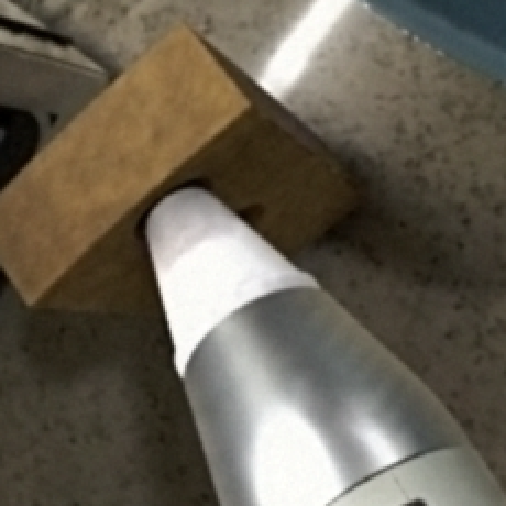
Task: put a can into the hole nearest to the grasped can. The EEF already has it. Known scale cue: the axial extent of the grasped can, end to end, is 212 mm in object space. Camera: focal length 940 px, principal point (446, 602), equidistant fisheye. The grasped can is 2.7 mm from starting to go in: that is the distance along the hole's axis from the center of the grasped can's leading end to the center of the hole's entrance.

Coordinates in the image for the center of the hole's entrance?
(173, 208)
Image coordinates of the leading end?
(176, 209)
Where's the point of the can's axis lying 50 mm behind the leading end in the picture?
(270, 364)
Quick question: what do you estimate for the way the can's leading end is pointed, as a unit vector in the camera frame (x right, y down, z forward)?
[-0.52, -0.84, 0.14]
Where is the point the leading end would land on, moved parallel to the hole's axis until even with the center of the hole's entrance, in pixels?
(170, 201)
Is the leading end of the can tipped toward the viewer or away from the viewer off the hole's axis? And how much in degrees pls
Away, 16°
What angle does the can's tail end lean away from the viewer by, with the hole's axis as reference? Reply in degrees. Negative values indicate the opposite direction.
-16
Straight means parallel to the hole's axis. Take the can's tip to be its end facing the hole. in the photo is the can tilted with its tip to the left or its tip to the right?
right
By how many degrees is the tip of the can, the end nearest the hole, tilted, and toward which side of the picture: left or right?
4° to the right
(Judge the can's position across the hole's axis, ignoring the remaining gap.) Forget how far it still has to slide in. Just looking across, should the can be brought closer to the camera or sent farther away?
farther away
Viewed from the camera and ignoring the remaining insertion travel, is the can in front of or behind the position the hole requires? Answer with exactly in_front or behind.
in_front
